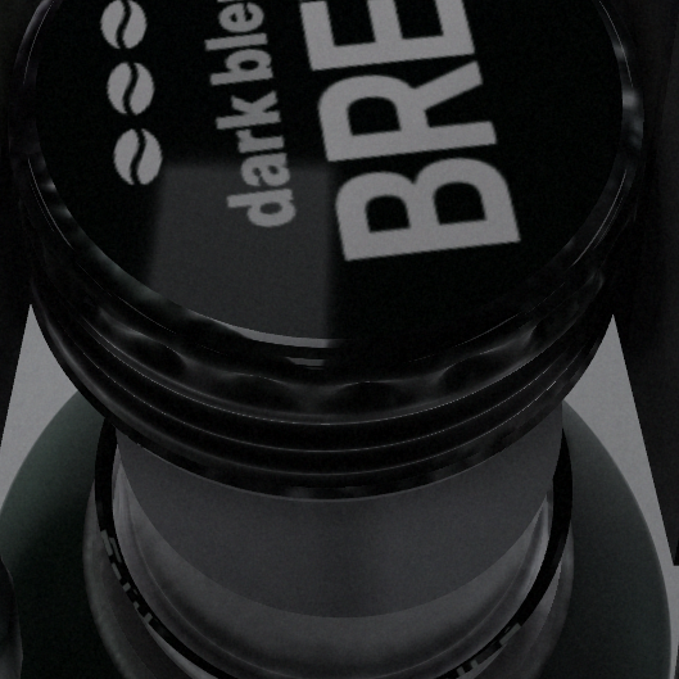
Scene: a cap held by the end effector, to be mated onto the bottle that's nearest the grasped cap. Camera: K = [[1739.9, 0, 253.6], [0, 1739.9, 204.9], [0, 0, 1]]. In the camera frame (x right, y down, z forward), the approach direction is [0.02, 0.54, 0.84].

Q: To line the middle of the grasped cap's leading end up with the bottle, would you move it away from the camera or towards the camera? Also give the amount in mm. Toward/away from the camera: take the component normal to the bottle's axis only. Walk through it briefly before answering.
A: Leading end at (320, 243), bottle at (337, 400)
Gap along the axis ≈ 20.0 mm
Pushed straight on, it lands at (316, 380)
Its miss has a component of 19.0 px away from the camera
Scale that way ≈ 11.92 px/mm
Offset = 19.0 / 11.92 = 1.6 mm
=> Towards, 1.6 mm

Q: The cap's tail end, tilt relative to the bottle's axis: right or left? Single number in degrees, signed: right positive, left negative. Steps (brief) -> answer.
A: Leading end at (320, 243)
10 mm back along its center line: (323, 157)
If it were straight, that would be at (323, 158)
The difference has a component of 0.2 px left
At about 16.35 px/mm, that's 0.2 / 16.35 = 0.0 mm
Its tail end leans asin(0.0 / 10) = 0° that way
=> 0
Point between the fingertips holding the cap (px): (322, 9)
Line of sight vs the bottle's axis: 26°
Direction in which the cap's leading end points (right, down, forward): [0.02, 0.55, 0.84]
